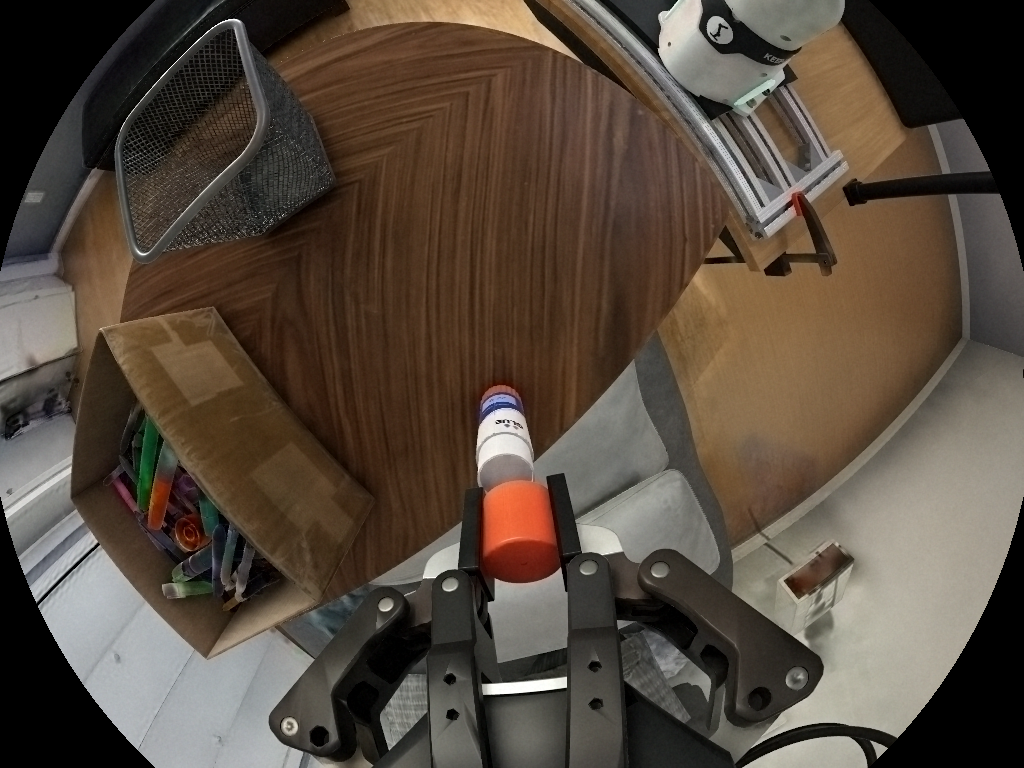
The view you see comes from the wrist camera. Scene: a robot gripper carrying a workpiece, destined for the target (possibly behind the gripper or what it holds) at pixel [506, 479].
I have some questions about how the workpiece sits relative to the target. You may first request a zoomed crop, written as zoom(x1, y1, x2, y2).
zoom(410, 400, 610, 600)
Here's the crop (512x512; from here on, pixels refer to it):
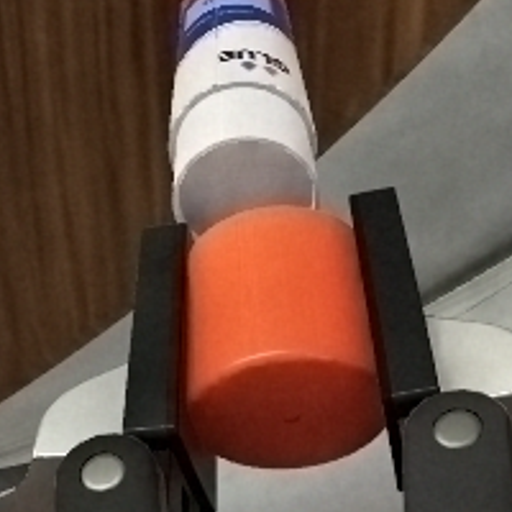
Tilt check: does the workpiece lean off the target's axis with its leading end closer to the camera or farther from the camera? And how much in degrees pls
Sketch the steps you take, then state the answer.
Leading end at (277, 271)
20 mm back along its center line: (287, 382)
If it were straight, that would be at (287, 358)
The difference has a component of 25.9 px farther from the camera
At about 5.85 px/mm, that's 25.9 / 5.85 = 4.4 mm
Its back end leans asin(4.4 / 20) = 13° that way, so its leading end points closer to the camera
Final answer: closer, 13 degrees
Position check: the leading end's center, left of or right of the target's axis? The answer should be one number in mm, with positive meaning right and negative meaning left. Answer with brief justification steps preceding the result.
Leading end at (277, 271), target at (246, 202)
Gap along the axis ≈ 14.6 mm
Pushed straight on, it lands at (272, 220)
Its miss has a component of 23.8 px right
Scale that way ≈ 6.41 px/mm
Offset = 23.8 / 6.41 = 3.7 mm
Final answer: 3.7
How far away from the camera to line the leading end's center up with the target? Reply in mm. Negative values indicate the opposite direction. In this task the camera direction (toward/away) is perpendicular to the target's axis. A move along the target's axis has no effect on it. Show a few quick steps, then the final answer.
Leading end at (277, 271), target at (246, 202)
Gap along the axis ≈ 14.6 mm
Pushed straight on, it lands at (272, 220)
Its miss has a component of 20.4 px farther from the camera
Scale that way ≈ 5.46 px/mm
Offset = 20.4 / 5.46 = 3.7 mm
Final answer: -3.7
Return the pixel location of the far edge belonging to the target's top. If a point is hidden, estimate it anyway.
(252, 263)
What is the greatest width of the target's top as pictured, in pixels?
148 px
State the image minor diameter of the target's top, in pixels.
126 px
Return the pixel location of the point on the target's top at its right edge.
(321, 195)
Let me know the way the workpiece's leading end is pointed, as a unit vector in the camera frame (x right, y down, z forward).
[-0.05, -0.46, 0.89]
